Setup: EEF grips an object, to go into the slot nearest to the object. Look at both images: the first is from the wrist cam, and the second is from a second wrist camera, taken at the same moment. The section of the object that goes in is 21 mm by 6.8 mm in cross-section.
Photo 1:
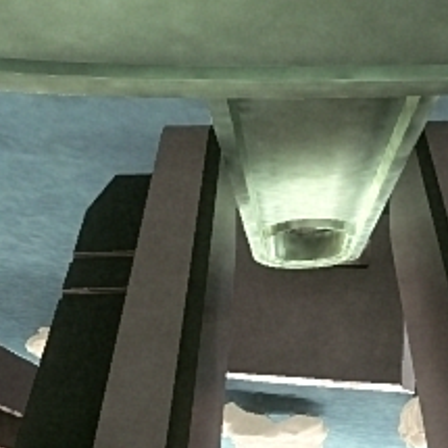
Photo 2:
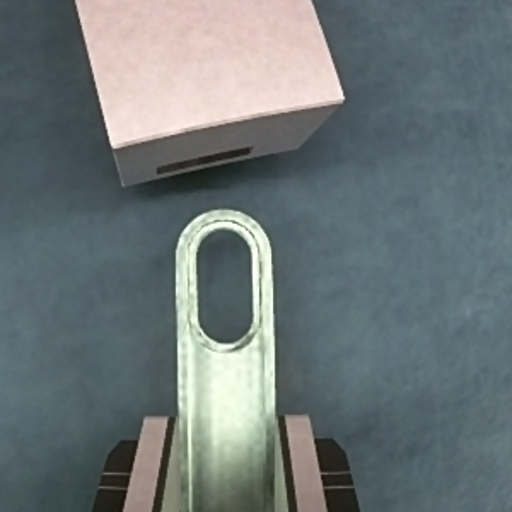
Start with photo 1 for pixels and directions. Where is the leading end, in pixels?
[306, 251]
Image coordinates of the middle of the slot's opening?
[321, 248]
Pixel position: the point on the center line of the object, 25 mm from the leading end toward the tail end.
[309, 218]
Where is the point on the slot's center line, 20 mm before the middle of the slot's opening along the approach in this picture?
[302, 225]
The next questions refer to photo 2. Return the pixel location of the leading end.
[222, 210]
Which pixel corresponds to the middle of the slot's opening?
[204, 160]
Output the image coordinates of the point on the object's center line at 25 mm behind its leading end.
[225, 325]
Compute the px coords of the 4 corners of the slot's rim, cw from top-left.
[156, 167], [255, 145], [249, 154], [156, 175]
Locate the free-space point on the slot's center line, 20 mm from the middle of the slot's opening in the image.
[226, 245]
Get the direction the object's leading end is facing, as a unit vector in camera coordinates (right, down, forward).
[-0.03, -0.99, -0.12]
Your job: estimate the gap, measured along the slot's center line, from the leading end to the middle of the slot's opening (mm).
13
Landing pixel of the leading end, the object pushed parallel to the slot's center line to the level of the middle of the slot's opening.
[207, 156]
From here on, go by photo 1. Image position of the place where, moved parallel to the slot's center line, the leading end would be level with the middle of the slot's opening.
[317, 264]
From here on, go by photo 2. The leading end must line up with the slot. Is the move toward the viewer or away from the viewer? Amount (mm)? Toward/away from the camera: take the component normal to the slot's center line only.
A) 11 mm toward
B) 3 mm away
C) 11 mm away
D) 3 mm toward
B
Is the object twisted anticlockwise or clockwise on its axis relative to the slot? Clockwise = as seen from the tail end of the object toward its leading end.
Anticlockwise
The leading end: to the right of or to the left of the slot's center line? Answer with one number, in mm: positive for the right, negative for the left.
1
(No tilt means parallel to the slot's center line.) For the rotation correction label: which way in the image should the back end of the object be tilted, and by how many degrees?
Right, 12.5°
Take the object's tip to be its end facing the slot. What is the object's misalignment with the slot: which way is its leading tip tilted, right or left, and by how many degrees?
Right, 12.5 degrees
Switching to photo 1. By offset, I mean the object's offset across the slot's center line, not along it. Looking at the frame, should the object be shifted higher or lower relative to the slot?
Higher
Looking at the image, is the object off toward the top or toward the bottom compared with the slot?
It's off toward the bottom of the image.
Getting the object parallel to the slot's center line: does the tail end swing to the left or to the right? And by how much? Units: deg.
12.5° left
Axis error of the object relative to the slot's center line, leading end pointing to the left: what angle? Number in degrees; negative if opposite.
12.5
